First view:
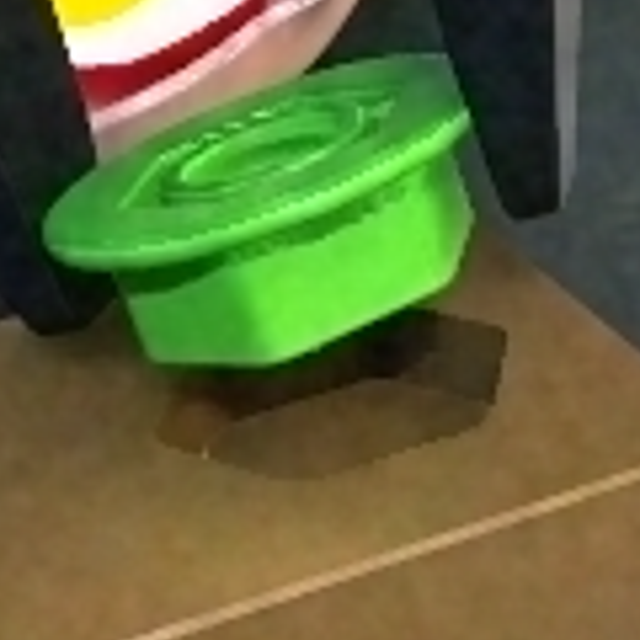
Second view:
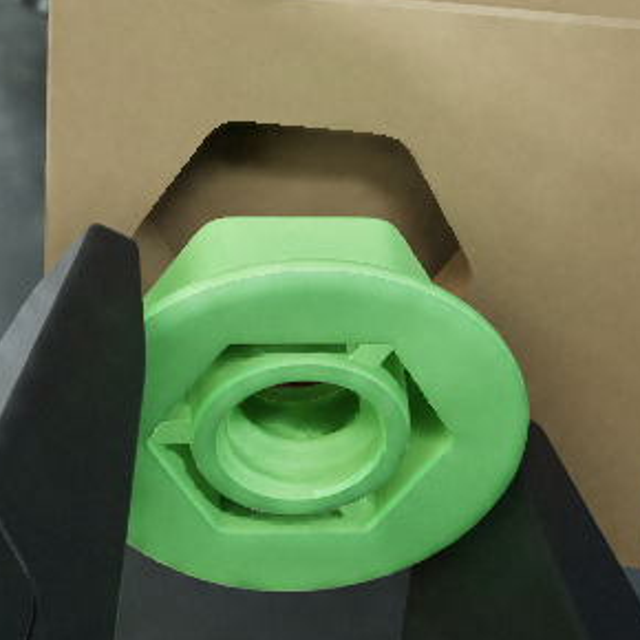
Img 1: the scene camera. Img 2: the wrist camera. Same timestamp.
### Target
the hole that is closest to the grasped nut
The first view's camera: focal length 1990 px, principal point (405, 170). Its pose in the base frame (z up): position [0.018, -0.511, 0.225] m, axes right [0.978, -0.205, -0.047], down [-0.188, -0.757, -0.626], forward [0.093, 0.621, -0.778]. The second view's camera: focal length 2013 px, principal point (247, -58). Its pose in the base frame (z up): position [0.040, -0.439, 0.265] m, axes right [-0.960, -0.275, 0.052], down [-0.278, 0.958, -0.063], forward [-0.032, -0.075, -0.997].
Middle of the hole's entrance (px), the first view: (335, 383)
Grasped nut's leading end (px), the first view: (315, 289)
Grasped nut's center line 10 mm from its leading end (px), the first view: (270, 170)
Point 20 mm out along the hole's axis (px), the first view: (292, 140)
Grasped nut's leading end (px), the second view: (290, 328)
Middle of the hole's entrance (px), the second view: (300, 260)
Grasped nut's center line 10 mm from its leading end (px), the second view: (299, 422)
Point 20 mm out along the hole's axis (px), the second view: (282, 412)
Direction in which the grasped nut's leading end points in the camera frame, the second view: [-0.05, -0.55, 0.83]
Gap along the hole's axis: 7.2 mm
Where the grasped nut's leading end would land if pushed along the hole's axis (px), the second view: (297, 277)
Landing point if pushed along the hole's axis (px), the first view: (329, 373)
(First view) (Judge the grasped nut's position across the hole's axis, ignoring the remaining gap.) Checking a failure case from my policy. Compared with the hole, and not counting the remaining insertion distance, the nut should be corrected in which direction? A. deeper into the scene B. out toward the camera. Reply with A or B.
B
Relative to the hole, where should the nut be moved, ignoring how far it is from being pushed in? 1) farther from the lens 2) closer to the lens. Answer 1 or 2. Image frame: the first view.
2
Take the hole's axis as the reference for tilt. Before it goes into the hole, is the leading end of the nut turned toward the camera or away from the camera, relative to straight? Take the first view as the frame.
toward
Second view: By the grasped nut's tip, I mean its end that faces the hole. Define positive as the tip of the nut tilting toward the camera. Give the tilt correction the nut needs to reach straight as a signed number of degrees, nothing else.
-7.9
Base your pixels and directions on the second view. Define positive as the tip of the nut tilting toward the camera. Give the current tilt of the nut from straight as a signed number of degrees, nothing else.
7.9
